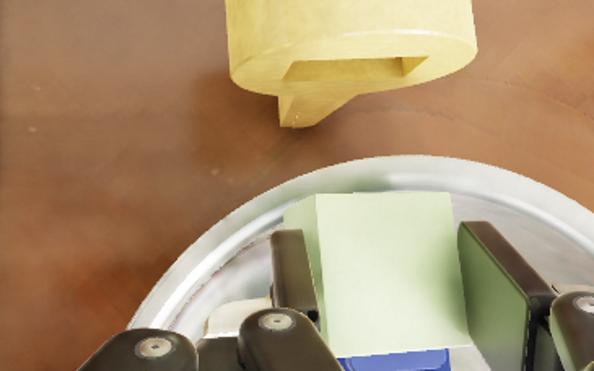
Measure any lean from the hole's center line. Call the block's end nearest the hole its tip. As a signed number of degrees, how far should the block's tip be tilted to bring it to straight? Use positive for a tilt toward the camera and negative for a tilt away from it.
+4.3°

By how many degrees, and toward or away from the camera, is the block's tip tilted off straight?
4.3 degrees, away from the camera.

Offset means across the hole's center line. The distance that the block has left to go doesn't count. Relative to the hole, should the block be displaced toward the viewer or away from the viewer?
Away from the viewer

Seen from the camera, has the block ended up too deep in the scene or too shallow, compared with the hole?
Too shallow

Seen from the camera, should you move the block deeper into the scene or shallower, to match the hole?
Deeper
